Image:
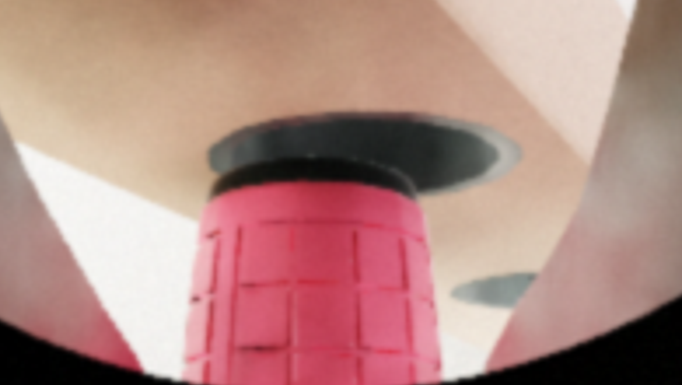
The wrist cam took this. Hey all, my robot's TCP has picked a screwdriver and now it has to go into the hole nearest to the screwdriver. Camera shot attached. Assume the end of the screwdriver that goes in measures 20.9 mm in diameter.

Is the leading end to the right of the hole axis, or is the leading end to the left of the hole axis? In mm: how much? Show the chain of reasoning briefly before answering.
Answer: Leading end at (312, 174), hole at (362, 161)
Gap along the axis ≈ 0.2 mm
Pushed straight in, it lands at (312, 171)
Its miss has a component of 50.2 px to the left
Scale that way ≈ 11.85 px/mm
Offset = 50.2 / 11.85 = 4.2 mm
Final answer: left, 4.2 mm

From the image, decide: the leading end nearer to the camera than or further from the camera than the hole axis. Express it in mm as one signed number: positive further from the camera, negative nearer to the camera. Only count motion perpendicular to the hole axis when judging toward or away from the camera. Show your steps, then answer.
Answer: Leading end at (312, 174), hole at (362, 161)
Gap along the axis ≈ 0.2 mm
Pushed straight in, it lands at (312, 171)
Its miss has a component of 9.9 px further from the camera
Scale that way ≈ 3.34 px/mm
Offset = 9.9 / 3.34 = 3.0 mm
Final answer: 3.0

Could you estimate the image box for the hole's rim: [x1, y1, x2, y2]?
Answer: [230, 119, 499, 195]

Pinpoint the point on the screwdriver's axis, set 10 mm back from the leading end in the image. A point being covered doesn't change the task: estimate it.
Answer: (311, 288)

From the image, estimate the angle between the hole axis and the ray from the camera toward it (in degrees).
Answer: 73°

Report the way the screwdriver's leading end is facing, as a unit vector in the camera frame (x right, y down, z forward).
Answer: [0.02, -0.96, 0.28]

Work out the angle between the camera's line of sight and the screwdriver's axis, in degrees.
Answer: 73°

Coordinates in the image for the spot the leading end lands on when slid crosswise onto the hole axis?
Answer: (362, 164)
